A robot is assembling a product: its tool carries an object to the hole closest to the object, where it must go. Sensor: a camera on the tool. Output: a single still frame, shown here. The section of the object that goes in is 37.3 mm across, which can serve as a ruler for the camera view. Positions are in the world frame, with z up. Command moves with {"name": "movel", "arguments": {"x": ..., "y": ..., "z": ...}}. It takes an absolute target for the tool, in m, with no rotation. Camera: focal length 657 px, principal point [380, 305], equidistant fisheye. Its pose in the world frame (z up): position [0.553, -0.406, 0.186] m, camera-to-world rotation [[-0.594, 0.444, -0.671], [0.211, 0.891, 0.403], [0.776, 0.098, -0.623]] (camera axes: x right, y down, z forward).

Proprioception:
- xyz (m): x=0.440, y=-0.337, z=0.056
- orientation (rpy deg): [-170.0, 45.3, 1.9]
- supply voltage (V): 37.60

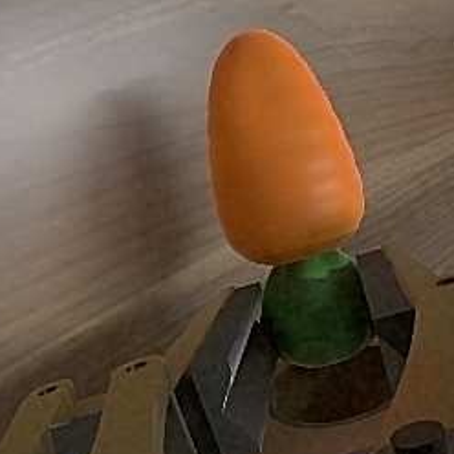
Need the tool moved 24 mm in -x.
{"name": "movel", "arguments": {"x": 0.416, "y": -0.337, "z": 0.056}}
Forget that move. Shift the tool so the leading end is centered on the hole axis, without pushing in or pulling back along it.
{"name": "movel", "arguments": {"x": 0.445, "y": -0.337, "z": 0.062}}
